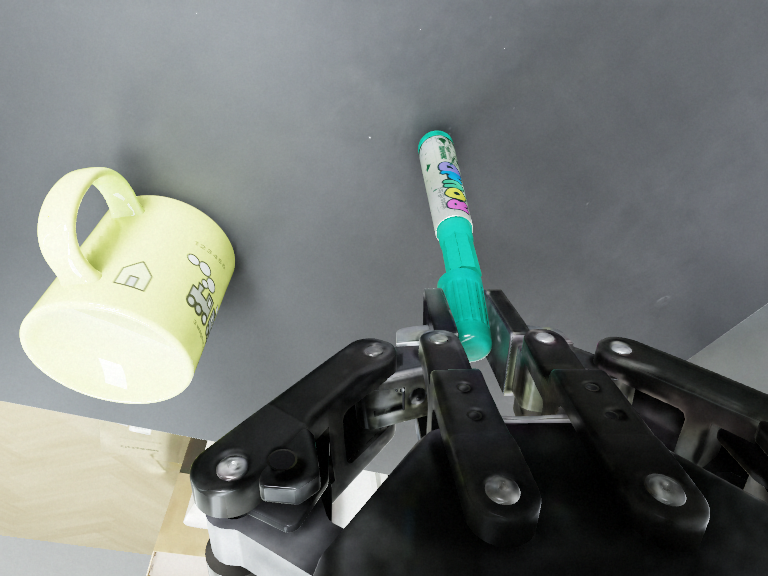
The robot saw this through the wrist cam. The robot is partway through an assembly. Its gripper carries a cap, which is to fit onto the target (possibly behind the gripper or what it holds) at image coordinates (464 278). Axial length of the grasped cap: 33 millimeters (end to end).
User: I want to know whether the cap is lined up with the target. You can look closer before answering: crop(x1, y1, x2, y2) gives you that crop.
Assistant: crop(400, 250, 540, 390)
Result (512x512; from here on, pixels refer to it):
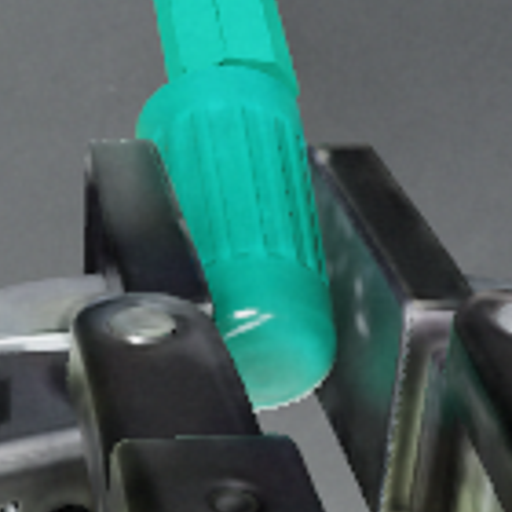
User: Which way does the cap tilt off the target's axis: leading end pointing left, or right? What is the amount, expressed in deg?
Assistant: right, 1 degree
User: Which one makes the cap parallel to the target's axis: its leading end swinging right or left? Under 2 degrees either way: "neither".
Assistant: neither
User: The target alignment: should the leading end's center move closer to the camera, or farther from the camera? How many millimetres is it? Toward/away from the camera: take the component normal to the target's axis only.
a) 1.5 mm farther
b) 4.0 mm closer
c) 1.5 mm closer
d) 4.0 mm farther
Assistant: c
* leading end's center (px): x=216, y=126
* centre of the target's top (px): x=237, y=103
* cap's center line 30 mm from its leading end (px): x=253, y=348
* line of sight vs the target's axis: 42 degrees
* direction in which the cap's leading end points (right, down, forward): [0.01, -0.69, 0.73]
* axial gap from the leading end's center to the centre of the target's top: 1.2 mm
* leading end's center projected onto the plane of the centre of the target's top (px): x=214, y=119
